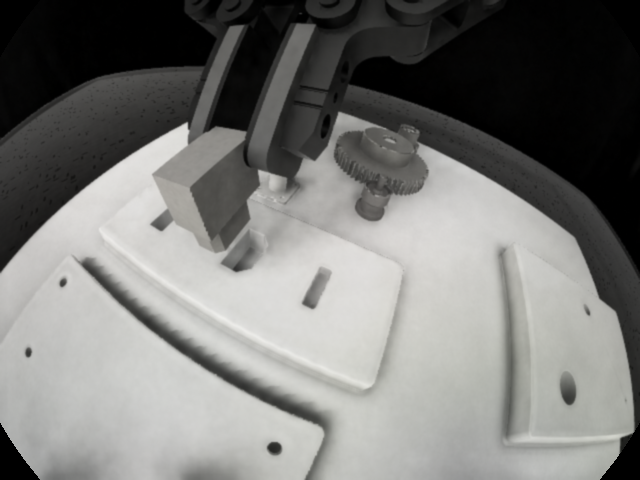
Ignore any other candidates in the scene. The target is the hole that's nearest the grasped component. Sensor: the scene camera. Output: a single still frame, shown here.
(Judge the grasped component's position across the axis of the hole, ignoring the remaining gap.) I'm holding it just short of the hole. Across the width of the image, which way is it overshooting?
To the left.
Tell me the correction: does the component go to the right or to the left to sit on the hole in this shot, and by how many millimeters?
To the right, 5.9 millimeters
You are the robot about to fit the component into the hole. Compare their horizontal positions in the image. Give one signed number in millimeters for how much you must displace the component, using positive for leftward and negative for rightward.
-5.9 mm
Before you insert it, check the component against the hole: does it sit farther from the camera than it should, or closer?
Closer
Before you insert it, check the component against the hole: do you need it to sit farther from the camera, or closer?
Farther
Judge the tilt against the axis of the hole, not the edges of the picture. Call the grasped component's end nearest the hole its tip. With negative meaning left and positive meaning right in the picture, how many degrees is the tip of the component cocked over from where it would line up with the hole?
9°
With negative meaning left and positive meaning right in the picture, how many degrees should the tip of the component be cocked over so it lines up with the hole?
-9°
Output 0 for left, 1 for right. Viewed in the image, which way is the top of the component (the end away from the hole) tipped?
0
